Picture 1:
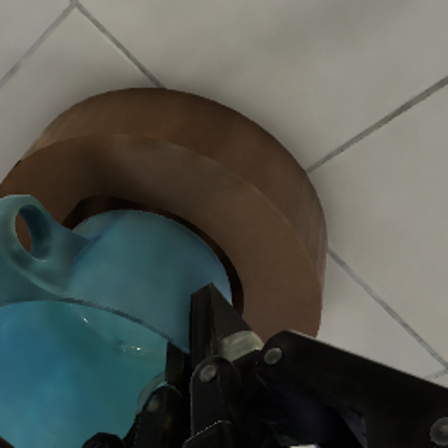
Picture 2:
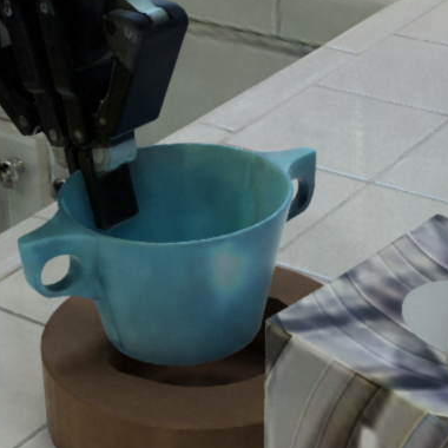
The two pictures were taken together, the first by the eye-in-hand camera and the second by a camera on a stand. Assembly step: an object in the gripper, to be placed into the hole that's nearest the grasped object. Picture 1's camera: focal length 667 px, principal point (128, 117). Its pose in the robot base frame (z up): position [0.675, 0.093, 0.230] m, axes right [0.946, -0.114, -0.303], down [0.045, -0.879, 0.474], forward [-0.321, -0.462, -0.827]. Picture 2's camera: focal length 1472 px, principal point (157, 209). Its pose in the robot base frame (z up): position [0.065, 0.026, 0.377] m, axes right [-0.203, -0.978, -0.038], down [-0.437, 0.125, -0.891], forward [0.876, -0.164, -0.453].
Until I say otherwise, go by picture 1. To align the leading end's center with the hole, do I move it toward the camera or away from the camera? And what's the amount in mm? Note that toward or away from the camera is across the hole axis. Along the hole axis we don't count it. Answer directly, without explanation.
away, 8 mm
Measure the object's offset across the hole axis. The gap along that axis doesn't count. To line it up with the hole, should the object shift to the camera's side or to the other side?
the other side
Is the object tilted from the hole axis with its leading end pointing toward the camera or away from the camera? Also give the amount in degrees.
away, 1°
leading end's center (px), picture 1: (145, 278)
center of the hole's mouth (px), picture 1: (141, 286)
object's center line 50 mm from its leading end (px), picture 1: (103, 379)
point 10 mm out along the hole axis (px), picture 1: (134, 303)
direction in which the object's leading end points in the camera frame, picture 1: [0.29, -0.46, 0.84]
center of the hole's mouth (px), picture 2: (201, 334)
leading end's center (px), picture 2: (182, 326)
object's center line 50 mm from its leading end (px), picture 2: (177, 224)
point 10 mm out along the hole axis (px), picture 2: (200, 314)
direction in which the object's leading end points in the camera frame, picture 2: [0.05, 0.89, 0.44]
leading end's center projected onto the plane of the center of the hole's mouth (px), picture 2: (183, 332)
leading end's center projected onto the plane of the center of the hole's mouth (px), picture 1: (147, 272)
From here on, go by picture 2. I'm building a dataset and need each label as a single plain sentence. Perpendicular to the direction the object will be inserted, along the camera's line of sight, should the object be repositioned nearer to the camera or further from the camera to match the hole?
It should be repositioned nearer to the camera.
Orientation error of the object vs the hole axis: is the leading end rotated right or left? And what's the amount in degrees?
right, 1°
